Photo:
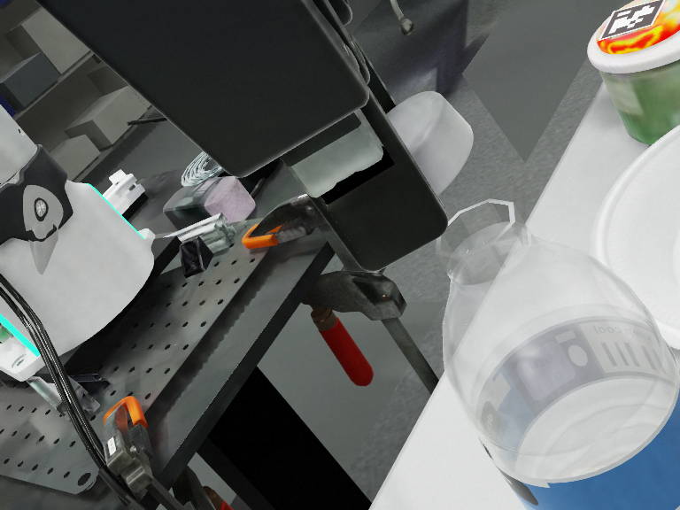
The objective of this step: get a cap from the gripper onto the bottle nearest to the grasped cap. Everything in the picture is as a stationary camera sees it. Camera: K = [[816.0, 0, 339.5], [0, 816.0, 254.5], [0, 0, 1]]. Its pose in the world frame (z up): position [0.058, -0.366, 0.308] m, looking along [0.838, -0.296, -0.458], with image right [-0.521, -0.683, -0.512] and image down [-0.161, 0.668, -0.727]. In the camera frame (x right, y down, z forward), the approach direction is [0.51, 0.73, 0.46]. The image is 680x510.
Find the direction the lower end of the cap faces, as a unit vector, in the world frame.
[-0.11, -0.19, -0.98]

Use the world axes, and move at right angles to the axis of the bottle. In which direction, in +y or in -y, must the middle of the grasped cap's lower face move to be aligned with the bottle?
-y

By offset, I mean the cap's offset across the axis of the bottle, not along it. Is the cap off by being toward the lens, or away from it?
Toward the lens, 15.3 mm.

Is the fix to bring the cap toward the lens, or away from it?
Away from the lens, 15.3 mm.

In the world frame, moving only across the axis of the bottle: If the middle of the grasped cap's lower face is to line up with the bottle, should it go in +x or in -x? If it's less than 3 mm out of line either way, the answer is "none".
+x

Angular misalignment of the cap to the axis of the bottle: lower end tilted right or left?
right

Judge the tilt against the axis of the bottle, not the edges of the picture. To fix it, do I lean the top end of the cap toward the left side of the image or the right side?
Right side

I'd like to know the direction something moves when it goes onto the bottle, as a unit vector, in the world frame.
[0.00, 0.00, -1.00]

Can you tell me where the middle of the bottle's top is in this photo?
(474, 228)

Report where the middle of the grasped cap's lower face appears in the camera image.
(424, 172)

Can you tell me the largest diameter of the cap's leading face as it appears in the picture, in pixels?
129 px

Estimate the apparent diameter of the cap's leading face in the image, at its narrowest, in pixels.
53 px

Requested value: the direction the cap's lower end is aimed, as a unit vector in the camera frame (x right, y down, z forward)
[0.69, 0.60, 0.41]

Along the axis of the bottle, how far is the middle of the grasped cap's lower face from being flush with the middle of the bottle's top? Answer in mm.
29.0 mm

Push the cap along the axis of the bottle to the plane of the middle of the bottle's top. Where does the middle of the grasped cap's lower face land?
(478, 262)

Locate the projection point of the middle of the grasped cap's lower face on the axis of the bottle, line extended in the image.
(423, 141)

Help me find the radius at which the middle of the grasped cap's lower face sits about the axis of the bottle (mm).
15.7 mm

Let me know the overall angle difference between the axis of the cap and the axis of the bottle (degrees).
13°
